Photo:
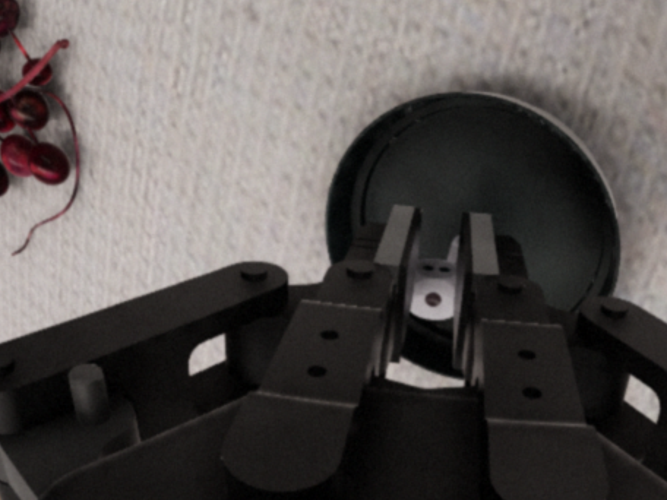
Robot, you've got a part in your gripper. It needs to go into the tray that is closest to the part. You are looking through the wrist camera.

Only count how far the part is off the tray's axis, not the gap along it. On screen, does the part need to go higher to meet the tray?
Yes
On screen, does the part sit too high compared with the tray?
No
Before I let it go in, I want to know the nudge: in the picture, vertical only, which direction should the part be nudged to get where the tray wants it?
Up
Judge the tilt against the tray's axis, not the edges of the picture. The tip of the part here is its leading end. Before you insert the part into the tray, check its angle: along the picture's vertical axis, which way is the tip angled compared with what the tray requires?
Up
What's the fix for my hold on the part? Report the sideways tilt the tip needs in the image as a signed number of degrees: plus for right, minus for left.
15.7°
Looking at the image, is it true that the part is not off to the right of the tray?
Yes
